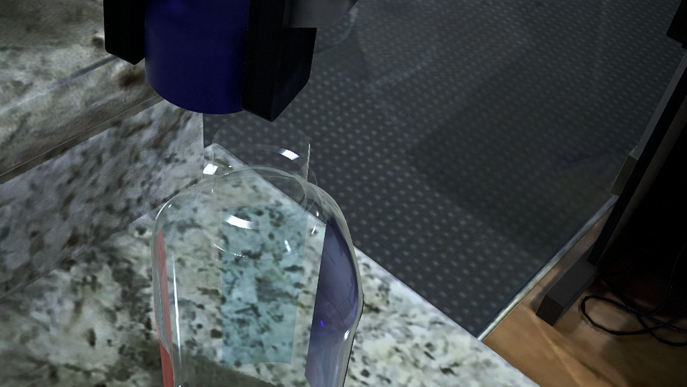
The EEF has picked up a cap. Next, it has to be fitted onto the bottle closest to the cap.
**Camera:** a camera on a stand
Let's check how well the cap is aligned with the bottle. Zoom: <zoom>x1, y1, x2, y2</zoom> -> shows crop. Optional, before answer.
<zoom>70, 0, 420, 350</zoom>
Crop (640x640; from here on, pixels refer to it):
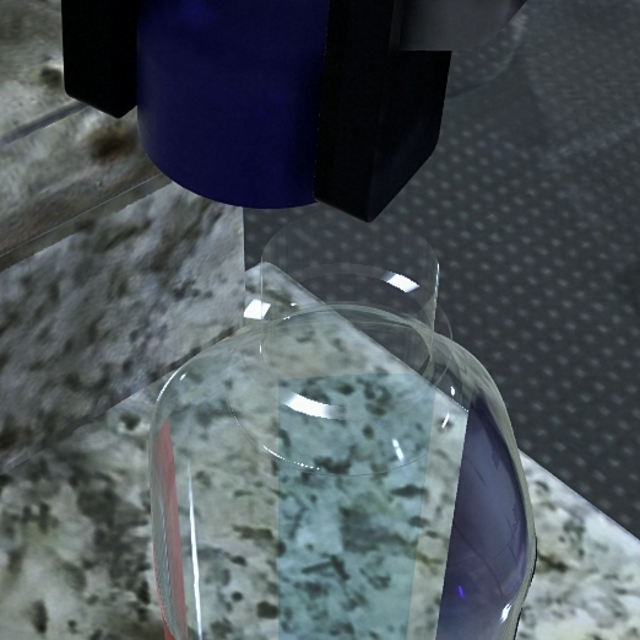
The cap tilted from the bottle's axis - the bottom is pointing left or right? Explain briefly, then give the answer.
Bottom at (260, 128)
10 mm back along its center line: (263, 66)
If it were straight, that would be at (259, 63)
The difference has a component of 4.4 px right
At about 8.08 px/mm, that's 4.4 / 8.08 = 0.5 mm
Its top leans asin(0.5 / 10) = 3° that way, so its bottom points left
=> left
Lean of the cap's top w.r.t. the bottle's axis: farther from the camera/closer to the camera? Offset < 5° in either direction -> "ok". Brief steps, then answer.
Bottom at (260, 128)
10 mm back along its center line: (263, 66)
If it were straight, that would be at (259, 63)
The difference has a component of 2.6 px closer to the camera
At about 4.62 px/mm, that's 2.6 / 4.62 = 0.6 mm
Its top leans asin(0.6 / 10) = 3° that way, so its bottom points farther from the camera
=> ok
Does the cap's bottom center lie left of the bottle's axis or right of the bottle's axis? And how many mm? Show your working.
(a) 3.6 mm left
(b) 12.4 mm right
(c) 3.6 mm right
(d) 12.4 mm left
Bottom at (260, 128), bottle at (350, 266)
Gap along the axis ≈ 22.7 mm
Pushed straight on, it lands at (263, 257)
Its miss has a component of 87.7 px left
Scale that way ≈ 7.09 px/mm
Offset = 87.7 / 7.09 = 12.4 mm
=> d
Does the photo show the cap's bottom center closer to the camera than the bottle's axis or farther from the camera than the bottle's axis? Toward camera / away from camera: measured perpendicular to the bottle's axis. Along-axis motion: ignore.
farther
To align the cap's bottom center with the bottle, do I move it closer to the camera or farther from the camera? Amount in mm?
closer, 1.5 mm
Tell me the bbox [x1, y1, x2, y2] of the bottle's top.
[260, 209, 438, 328]
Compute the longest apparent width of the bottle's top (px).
179 px
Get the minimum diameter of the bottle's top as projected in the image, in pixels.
119 px
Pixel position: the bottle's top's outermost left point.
(259, 264)
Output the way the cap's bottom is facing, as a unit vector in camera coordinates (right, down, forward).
[-0.16, 0.65, 0.74]
